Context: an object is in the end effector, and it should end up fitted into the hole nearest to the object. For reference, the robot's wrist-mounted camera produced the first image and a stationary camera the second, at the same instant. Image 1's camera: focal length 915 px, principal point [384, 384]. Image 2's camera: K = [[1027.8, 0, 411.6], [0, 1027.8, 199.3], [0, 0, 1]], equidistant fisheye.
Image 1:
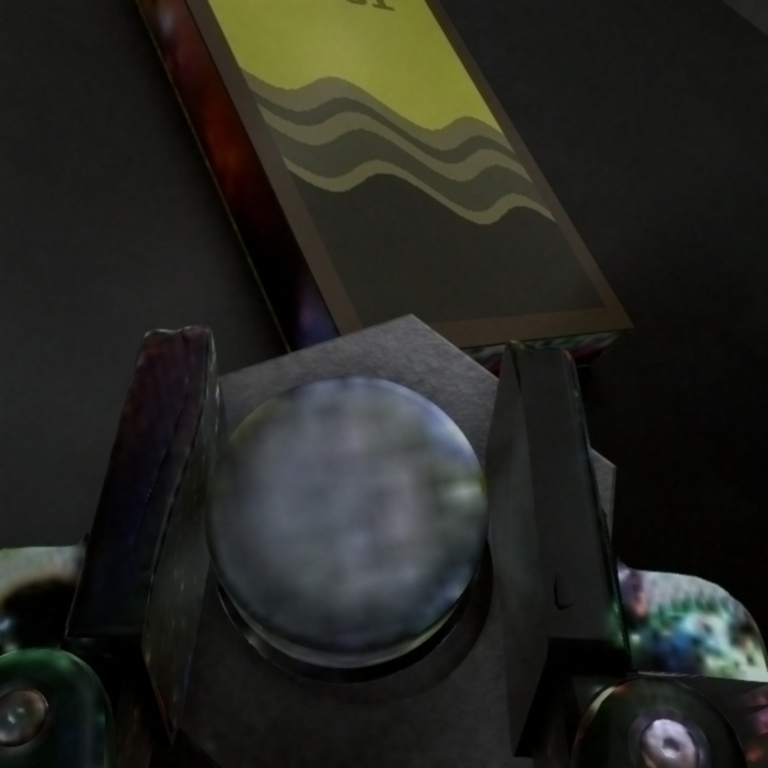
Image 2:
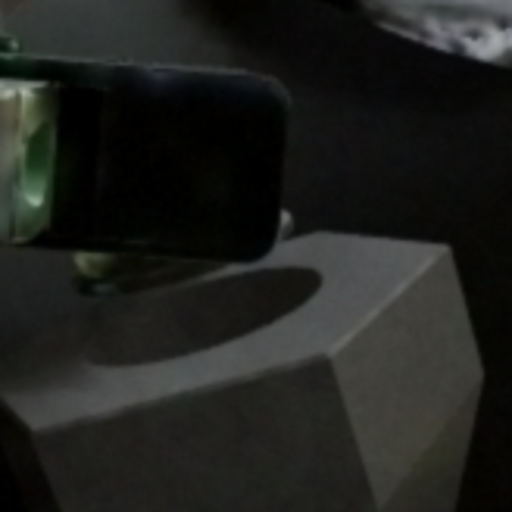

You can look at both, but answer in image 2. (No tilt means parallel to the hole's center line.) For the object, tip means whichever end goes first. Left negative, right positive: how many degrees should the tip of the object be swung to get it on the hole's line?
2°

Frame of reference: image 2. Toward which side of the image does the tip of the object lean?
Left

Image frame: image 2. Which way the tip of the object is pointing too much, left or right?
It points too much to the left.

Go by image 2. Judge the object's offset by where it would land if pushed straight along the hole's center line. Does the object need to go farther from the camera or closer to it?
Closer to the camera, by 3 mm.
